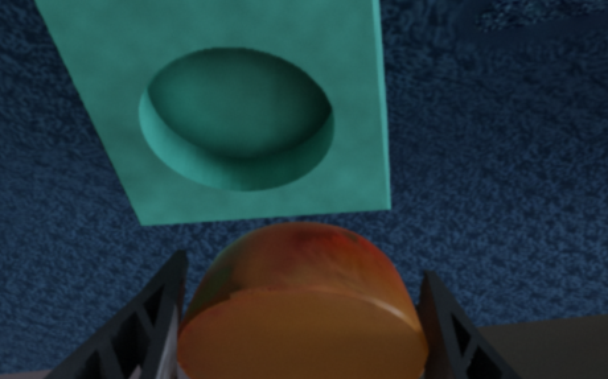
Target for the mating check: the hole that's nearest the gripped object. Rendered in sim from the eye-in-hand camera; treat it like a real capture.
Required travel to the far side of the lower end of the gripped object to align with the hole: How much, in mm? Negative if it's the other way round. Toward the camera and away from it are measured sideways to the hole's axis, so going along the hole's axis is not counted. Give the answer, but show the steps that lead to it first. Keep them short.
Leading end at (303, 276), hole at (237, 126)
Gap along the axis ≈ 37.0 mm
Pushed straight in, it lands at (309, 122)
Its miss has a component of 9.9 px to the near side
Scale that way ≈ 3.74 px/mm
Offset = 9.9 / 3.74 = 2.6 mm
So: +2.6

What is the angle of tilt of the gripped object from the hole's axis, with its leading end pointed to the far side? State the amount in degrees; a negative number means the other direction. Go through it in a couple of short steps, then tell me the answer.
If it were straight, the gripped object would be seen about 55° from end-on
It's seen about 54° from end-on
Its rear end leans 55 - 54 = 1° to the near side, so its leading end points to the far side
So: +1

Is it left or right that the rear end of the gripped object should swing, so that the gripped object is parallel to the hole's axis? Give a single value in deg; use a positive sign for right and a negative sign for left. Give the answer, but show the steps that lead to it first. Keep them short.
Leading end at (303, 276)
10 mm back along its center line: (301, 326)
If it were straight, that would be at (301, 327)
The difference has a component of 0.1 px left
At about 6.15 px/mm, that's 0.1 / 6.15 = 0.0 mm
Its rear end leans asin(0.0 / 10) = 0° that way
So: 0
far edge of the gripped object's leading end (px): (296, 326)
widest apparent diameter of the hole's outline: 196 px
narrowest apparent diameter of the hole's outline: 142 px
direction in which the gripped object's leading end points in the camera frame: [0.04, -0.82, 0.57]
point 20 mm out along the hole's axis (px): (229, 204)
